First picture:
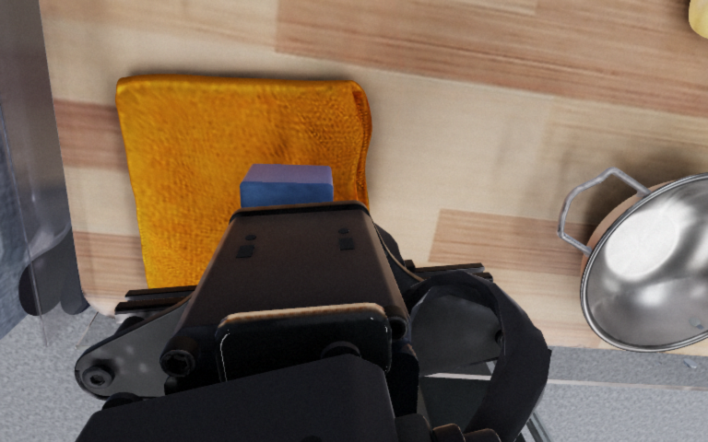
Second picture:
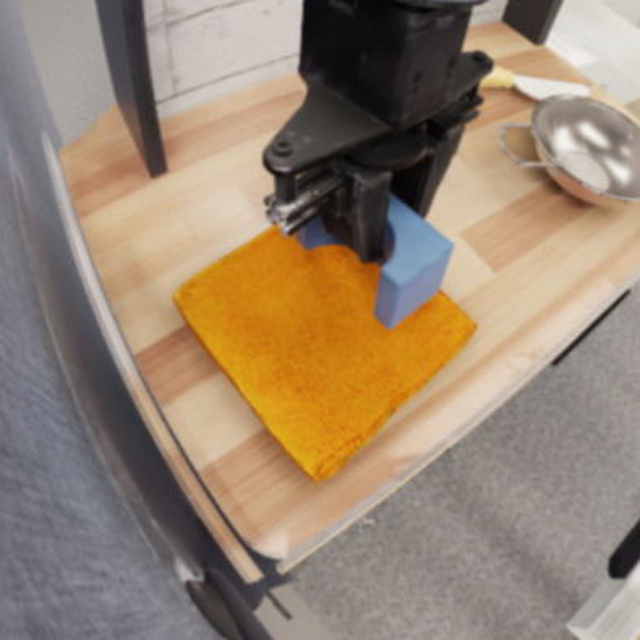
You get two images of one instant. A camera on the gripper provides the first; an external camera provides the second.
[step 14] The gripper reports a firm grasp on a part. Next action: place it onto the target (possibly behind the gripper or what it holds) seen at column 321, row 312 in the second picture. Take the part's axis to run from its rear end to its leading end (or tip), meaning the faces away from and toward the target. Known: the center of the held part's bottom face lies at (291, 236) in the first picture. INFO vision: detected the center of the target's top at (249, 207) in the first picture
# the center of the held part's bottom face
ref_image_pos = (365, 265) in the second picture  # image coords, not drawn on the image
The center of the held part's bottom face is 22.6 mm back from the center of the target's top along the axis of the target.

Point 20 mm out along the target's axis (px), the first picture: (241, 225)
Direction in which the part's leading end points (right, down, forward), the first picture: [-0.10, -0.33, 0.94]
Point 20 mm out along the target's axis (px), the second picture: (322, 289)
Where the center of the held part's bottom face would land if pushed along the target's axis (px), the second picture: (361, 292)
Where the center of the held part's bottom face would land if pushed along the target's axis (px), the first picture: (295, 214)
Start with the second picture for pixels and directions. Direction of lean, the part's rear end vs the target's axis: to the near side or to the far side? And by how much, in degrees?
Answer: 4.3° to the far side
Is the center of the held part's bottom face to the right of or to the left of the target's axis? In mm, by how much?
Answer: 16.6 mm right
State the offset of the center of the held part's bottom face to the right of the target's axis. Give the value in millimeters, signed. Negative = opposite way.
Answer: 16.6
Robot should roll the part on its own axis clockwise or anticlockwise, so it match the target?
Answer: anticlockwise
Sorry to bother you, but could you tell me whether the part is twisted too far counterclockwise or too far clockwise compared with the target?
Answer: Clockwise
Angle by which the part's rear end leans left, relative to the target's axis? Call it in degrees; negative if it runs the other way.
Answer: 2.1
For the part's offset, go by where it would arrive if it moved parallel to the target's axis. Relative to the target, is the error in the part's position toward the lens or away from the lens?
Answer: Away from the lens
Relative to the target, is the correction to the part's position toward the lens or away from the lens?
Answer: Toward the lens
